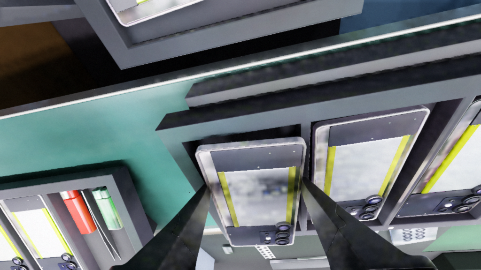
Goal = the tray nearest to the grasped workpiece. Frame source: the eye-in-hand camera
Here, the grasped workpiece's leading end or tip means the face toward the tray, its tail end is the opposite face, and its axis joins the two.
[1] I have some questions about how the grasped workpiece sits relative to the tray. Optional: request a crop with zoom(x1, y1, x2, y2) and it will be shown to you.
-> zoom(120, 0, 360, 240)
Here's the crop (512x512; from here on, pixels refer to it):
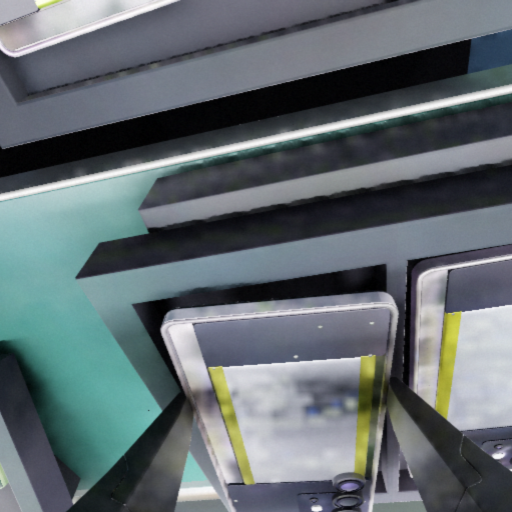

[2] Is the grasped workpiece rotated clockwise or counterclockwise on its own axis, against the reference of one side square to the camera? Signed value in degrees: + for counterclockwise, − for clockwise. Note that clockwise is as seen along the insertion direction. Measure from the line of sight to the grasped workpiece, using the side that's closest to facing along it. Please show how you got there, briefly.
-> Across its leading end, its midline runs from [212, 441] to [376, 433]
Square to the camera, that would run from [211, 440] to [375, 434]
So it's rolled about 2° counterclockwise
=> 2

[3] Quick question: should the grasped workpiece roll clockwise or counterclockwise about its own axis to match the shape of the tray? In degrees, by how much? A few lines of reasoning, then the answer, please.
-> Across its leading end, its midline runs from [212, 441] to [376, 433]
Matched to the tray, that would run from [213, 445] to [376, 428]
So it's rolled about 5° clockwise
=> 5° counterclockwise

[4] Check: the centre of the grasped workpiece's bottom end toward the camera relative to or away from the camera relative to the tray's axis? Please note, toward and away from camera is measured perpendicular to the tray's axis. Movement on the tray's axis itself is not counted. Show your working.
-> Leading end at [292, 437], tray at [292, 423]
Gap along the axis ≈ 9.7 mm
Pushed straight in, it lands at [291, 418]
Its miss has a component of 4.3 px toward the camera
Scale that way ≈ 1.13 px/mm
Offset = 4.3 / 1.13 = 3.8 mm
=> Toward

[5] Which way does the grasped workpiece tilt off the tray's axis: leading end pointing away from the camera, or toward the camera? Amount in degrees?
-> 1° away
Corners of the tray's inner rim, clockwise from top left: [130, 304], [387, 263], [387, 493], [244, 502]
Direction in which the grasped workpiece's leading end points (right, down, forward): [0.02, -0.60, 0.80]
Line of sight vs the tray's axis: 59°
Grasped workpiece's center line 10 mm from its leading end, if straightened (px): [293, 458]
